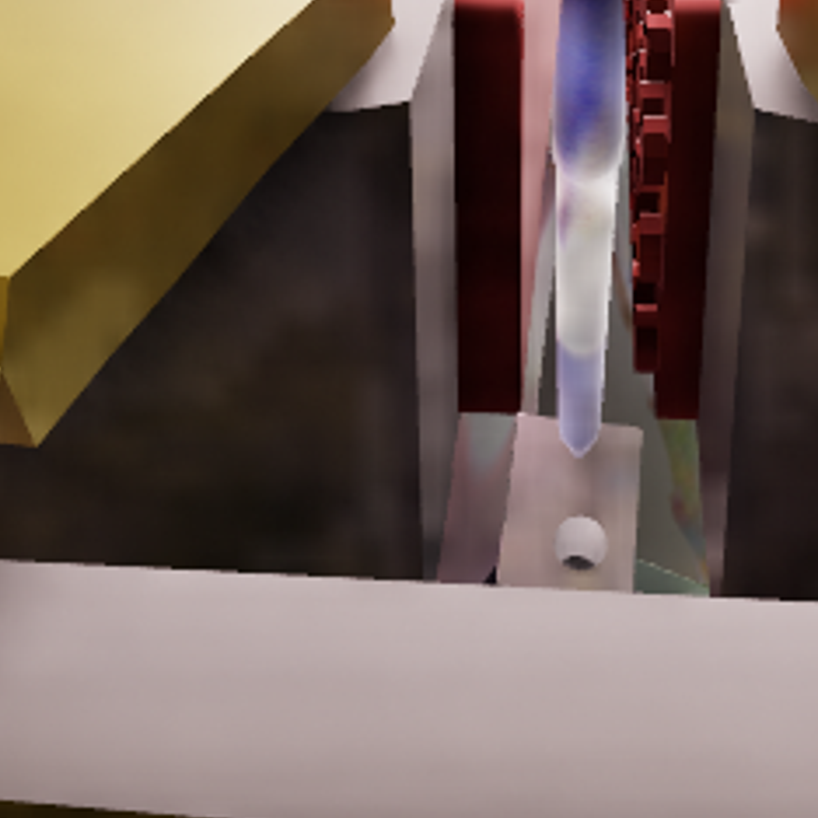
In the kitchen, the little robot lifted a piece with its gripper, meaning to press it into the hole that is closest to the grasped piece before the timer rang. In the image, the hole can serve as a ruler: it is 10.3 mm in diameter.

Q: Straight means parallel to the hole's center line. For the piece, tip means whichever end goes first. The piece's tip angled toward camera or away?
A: away
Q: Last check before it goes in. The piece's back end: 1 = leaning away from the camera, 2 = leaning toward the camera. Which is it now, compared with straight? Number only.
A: 2
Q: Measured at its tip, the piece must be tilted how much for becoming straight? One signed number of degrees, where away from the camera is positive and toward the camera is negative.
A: -6°
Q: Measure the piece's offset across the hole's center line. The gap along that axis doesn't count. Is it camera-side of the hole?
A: No.
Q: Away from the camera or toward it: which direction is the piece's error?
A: Away from the camera.
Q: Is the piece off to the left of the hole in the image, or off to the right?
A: It's off to the left.
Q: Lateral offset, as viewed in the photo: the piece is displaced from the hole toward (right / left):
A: Left
